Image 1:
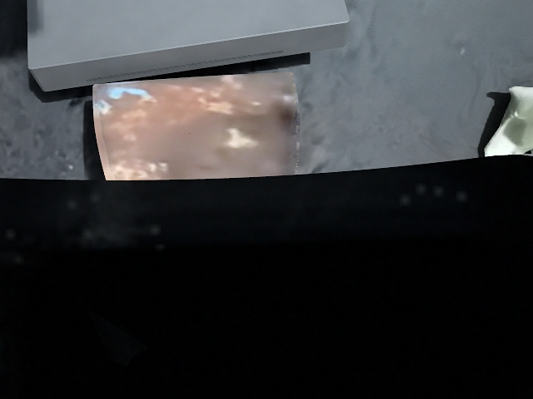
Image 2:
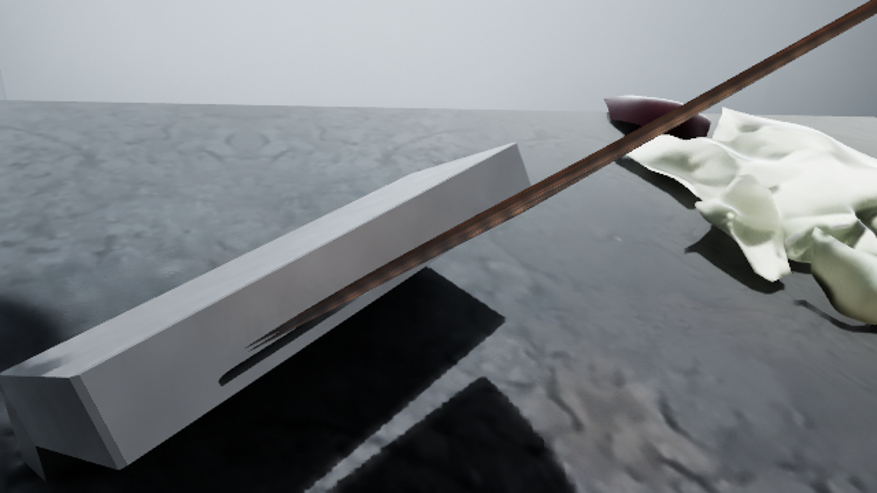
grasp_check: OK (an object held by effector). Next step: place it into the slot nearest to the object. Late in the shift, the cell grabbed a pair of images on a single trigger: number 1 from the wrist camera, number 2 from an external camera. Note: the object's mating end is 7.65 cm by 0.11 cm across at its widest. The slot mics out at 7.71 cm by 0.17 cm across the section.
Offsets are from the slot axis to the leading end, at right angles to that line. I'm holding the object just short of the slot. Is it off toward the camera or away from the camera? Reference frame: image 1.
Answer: It's off toward the camera.
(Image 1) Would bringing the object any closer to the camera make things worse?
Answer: Yes
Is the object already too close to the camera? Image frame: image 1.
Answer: Yes
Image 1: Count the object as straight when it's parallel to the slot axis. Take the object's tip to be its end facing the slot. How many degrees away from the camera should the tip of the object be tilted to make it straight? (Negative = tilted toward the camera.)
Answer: -14°
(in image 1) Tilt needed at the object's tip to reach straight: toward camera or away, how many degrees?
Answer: Toward, 14°
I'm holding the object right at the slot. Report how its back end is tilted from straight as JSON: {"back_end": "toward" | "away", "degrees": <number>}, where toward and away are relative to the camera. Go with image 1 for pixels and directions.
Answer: {"back_end": "toward", "degrees": 14}
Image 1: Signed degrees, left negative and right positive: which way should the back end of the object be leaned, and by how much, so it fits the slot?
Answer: +3°
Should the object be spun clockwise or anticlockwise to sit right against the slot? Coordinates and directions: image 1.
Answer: anticlockwise
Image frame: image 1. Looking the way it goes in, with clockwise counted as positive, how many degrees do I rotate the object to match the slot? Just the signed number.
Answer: -5
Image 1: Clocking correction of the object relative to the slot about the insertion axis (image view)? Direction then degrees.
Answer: CCW 5 deg
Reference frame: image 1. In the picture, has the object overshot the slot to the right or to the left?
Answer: It has overshot to the right.
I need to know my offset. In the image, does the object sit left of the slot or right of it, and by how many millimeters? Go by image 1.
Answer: Right of it, 2.7 mm
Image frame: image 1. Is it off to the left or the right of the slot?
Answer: right
